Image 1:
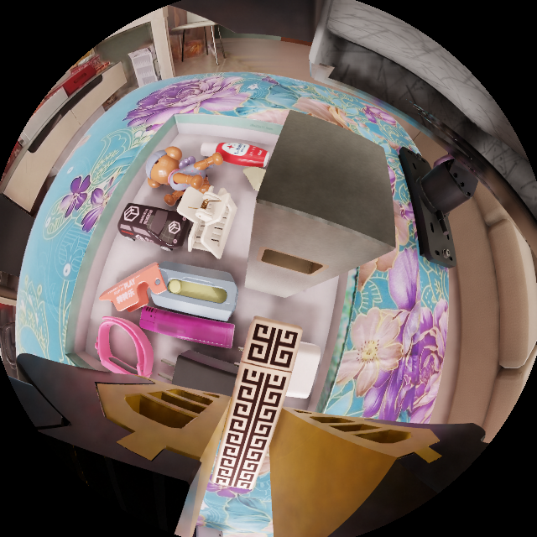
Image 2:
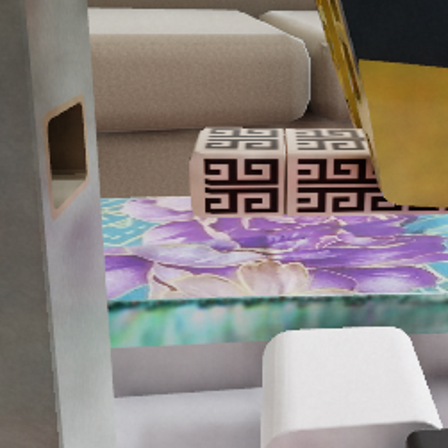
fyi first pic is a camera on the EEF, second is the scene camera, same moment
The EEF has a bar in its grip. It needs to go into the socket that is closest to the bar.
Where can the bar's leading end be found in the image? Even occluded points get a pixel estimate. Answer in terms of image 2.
(194, 170)

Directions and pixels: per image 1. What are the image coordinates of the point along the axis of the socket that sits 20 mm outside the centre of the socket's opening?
(277, 316)

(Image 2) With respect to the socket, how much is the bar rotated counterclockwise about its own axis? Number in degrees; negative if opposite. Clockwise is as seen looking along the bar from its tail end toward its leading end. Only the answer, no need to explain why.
3

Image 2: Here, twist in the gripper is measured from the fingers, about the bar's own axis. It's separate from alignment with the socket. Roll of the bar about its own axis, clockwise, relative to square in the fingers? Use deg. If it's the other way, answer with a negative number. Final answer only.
-1

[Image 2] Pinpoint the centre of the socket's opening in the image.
(69, 152)

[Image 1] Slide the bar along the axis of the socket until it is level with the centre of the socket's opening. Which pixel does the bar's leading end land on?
(290, 266)

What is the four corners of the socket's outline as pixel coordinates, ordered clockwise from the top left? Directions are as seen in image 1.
(265, 248), (324, 265), (309, 274), (260, 261)

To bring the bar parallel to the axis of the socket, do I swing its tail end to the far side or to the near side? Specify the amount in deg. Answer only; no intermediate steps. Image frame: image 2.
0 deg

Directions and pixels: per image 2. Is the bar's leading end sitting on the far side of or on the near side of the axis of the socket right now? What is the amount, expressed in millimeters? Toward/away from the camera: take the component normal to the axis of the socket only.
1.7 mm to the far side

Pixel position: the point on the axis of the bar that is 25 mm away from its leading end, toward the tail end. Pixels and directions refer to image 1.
(261, 383)

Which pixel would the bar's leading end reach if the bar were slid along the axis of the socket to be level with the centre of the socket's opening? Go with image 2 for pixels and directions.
(71, 171)

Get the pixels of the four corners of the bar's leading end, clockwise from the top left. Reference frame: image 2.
(198, 126), (200, 186), (190, 219), (188, 151)

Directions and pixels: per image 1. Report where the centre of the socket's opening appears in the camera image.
(290, 263)

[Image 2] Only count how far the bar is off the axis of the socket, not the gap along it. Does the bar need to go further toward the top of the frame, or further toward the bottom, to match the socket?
Further toward the top

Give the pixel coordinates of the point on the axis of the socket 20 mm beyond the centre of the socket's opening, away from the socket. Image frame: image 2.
(186, 151)

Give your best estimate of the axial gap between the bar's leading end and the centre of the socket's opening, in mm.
21.3

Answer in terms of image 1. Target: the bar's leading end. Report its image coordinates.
(277, 320)

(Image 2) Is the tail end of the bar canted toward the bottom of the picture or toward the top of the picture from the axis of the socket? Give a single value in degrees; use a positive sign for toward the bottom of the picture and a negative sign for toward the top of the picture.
0
